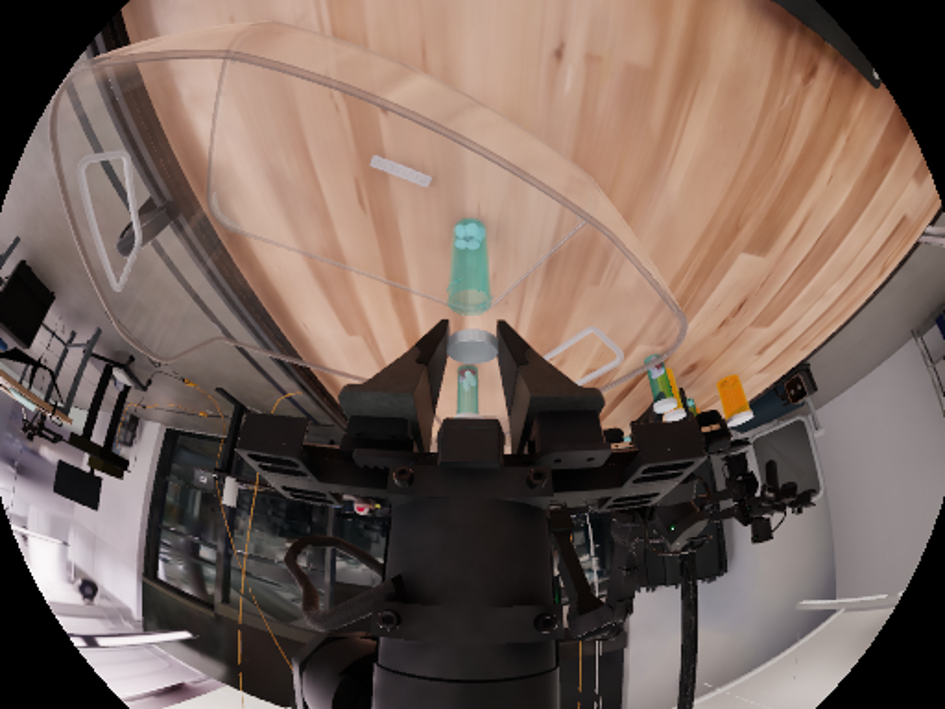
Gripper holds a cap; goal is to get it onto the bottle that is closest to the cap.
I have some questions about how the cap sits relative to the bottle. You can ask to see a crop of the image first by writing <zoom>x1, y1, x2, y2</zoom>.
<zoom>340, 220, 530, 410</zoom>
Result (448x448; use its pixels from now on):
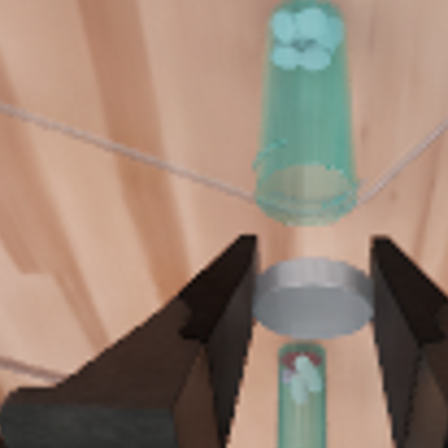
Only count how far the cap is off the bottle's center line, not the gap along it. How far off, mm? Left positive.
-1.6 mm
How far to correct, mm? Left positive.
1.6 mm
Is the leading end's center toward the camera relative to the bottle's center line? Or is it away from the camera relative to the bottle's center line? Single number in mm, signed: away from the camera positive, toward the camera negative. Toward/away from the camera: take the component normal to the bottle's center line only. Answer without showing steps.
11.4
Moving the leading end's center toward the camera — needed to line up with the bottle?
Yes
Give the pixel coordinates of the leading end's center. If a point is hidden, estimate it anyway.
(313,287)
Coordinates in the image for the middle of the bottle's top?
(306,196)
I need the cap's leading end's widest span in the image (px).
120 px
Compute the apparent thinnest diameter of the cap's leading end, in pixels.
59 px
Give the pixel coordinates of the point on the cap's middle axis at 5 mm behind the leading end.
(313,308)
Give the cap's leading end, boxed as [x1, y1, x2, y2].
[253, 256, 373, 315]
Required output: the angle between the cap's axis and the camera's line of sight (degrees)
61°
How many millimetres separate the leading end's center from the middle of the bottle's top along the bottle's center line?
16.4 mm
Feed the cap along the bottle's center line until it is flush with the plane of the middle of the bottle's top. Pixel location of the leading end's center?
(313,228)
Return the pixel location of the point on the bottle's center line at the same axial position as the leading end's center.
(306,257)
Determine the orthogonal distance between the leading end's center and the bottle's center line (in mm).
11.5 mm
